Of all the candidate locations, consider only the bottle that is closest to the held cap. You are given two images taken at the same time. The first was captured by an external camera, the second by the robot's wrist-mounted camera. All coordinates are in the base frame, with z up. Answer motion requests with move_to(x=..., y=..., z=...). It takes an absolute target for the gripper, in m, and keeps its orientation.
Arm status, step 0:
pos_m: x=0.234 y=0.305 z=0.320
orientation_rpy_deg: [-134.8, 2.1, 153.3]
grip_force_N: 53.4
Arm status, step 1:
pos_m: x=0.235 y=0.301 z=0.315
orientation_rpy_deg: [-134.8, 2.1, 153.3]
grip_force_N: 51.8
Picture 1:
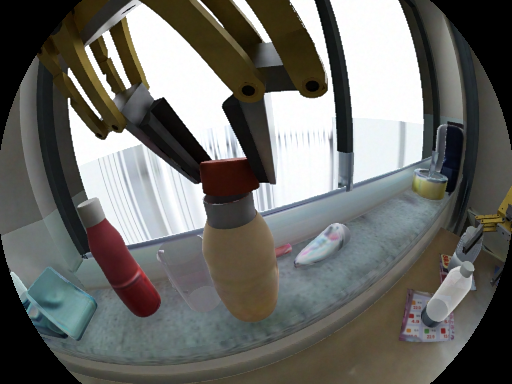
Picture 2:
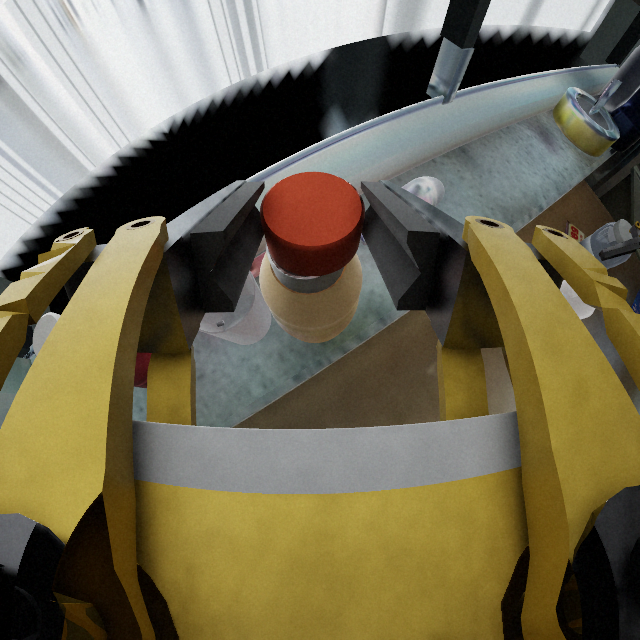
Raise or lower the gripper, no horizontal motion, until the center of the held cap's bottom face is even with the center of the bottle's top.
move_to(x=0.235, y=0.301, z=0.312)
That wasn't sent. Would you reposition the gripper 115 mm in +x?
move_to(x=0.350, y=0.301, z=0.315)
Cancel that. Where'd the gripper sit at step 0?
x=0.234 y=0.305 z=0.320
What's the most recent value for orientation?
[-134.8, 2.1, 153.3]
